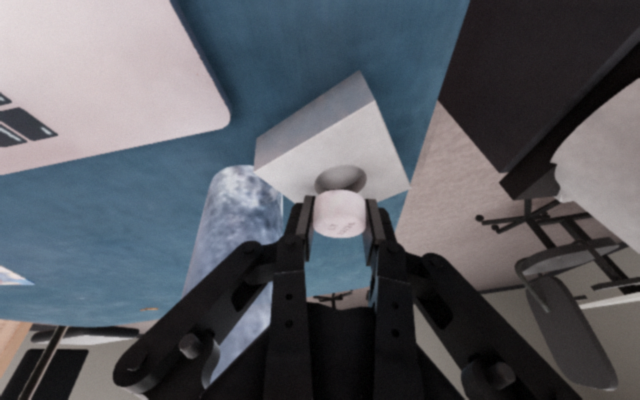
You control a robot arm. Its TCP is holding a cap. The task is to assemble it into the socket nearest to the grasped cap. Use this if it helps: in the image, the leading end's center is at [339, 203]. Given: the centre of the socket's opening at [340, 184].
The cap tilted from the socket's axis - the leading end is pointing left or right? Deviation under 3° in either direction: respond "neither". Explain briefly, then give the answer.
Leading end at [339, 203]
10 mm back along its center line: [339, 217]
If it were straight, that would be at [342, 216]
The difference has a component of 3.2 px left
At about 1.63 px/mm, that's 3.2 / 1.63 = 2.0 mm
Its rear end leans asin(2.0 / 10) = 12° that way, so its leading end points right
Final answer: Right

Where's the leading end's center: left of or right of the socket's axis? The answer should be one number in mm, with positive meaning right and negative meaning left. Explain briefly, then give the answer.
Leading end at [339, 203], socket at [340, 184]
Gap along the axis ≈ 13.6 mm
Pushed straight in, it lands at [336, 187]
Its miss has a component of 4.8 px left
Scale that way ≈ 1.49 px/mm
Offset = 4.8 / 1.49 = 3.2 mm
Final answer: -3.2
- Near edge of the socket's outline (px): [336, 165]
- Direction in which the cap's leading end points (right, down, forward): [0.07, -0.85, 0.52]
